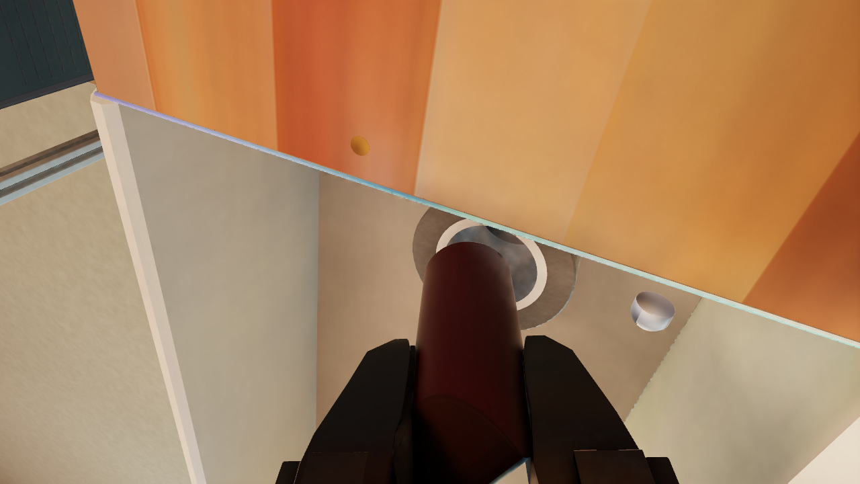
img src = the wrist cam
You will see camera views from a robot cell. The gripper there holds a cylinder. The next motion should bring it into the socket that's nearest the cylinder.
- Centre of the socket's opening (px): (489, 267)
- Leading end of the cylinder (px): (467, 279)
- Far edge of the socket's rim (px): (473, 298)
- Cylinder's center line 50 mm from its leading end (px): (469, 395)
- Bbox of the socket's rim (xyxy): [444, 225, 537, 305]
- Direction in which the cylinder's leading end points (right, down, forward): [0.05, -0.46, 0.89]
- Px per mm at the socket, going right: 3.2
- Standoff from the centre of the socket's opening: 7.9 mm
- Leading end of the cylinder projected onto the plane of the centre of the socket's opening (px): (474, 264)
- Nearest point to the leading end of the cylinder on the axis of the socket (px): (482, 281)
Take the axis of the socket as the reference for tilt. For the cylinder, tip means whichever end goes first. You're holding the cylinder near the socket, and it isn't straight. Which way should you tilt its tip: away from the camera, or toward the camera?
toward
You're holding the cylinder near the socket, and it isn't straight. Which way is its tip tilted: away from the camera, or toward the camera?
away
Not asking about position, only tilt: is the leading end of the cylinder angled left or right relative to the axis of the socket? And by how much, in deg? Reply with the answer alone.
Left, 15 deg
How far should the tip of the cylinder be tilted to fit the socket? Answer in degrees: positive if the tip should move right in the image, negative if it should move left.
+15°
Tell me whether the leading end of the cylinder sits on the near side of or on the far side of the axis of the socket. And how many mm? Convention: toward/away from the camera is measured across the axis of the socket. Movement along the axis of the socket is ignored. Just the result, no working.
Far side, 1.9 mm
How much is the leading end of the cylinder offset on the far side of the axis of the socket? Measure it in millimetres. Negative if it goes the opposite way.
1.9
